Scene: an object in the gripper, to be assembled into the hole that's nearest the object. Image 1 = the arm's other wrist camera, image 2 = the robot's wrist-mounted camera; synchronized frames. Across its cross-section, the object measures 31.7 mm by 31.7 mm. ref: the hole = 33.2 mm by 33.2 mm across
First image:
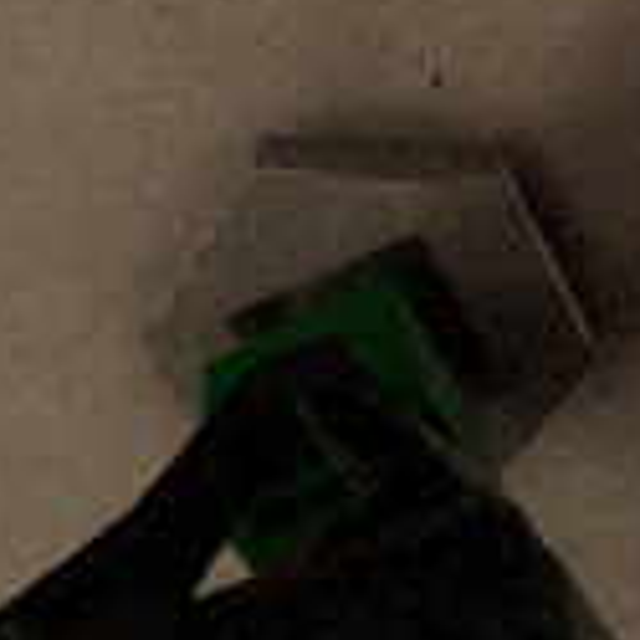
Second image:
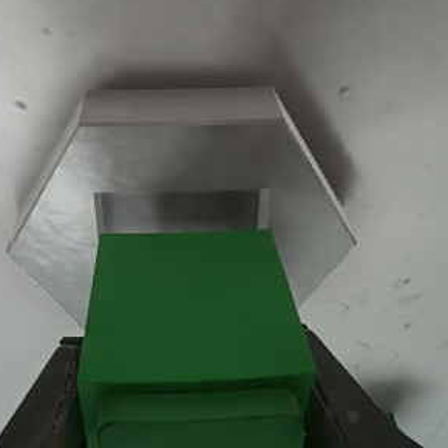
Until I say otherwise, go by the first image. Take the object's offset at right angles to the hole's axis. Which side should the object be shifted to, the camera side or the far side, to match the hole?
The camera side, 2.5 mm.
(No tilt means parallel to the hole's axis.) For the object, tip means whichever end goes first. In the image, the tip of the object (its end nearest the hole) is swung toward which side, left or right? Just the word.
left
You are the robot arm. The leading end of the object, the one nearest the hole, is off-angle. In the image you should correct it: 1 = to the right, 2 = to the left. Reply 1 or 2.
1
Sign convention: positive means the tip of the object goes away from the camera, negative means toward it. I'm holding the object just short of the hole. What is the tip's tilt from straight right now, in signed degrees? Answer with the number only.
3
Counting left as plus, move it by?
-3.9 mm
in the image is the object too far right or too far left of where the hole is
too far left
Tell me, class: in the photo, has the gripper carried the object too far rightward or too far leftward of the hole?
It has carried it too far leftward.
